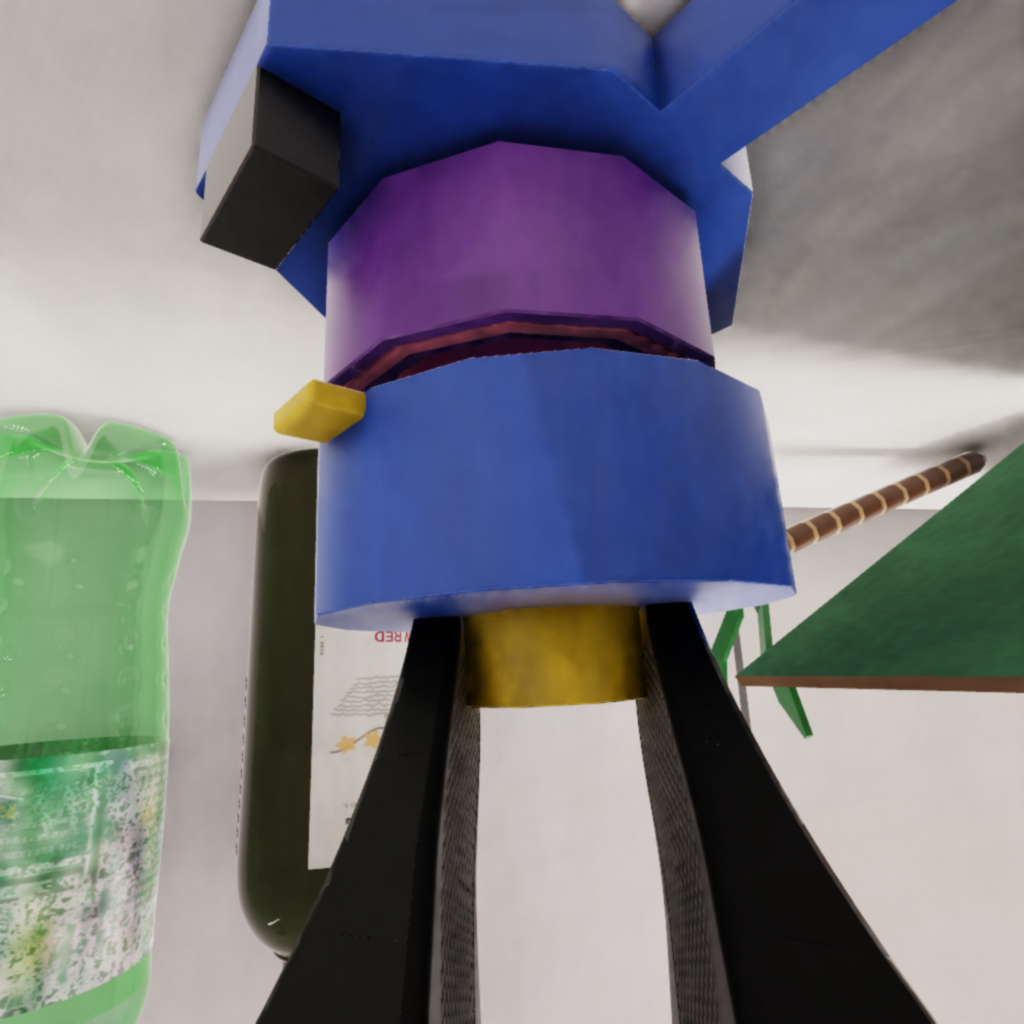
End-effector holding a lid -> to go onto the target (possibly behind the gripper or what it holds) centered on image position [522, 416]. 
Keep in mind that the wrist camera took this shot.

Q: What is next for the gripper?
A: Shift the lid 2.6 mm left and 3.1 mm closer to the camera. Then guide it straight on.
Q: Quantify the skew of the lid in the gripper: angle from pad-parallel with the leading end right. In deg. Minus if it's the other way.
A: 0
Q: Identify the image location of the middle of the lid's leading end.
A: (539, 454)
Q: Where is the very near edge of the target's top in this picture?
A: (513, 311)
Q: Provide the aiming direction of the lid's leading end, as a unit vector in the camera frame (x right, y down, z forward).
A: [-0.05, -0.97, 0.24]
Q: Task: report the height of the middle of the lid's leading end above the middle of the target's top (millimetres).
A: 5.6 mm
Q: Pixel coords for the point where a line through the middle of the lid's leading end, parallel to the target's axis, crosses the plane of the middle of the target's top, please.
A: (538, 423)
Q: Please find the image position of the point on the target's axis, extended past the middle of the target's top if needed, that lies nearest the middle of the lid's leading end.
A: (523, 448)
